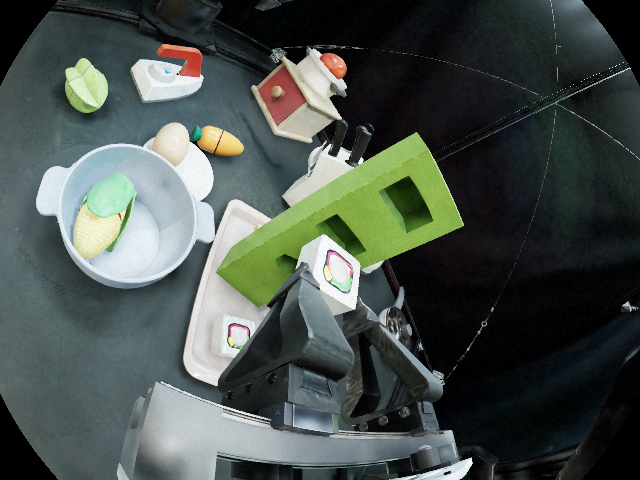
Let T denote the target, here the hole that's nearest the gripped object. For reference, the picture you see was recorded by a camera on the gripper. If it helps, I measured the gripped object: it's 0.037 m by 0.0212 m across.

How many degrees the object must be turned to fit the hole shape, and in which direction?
7.1° clockwise
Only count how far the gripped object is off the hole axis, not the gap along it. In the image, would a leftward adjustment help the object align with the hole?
No
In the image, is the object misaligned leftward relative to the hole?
Yes
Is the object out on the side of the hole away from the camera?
No
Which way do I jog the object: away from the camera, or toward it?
away
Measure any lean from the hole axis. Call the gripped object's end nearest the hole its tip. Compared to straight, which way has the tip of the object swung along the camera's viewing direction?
Toward the camera
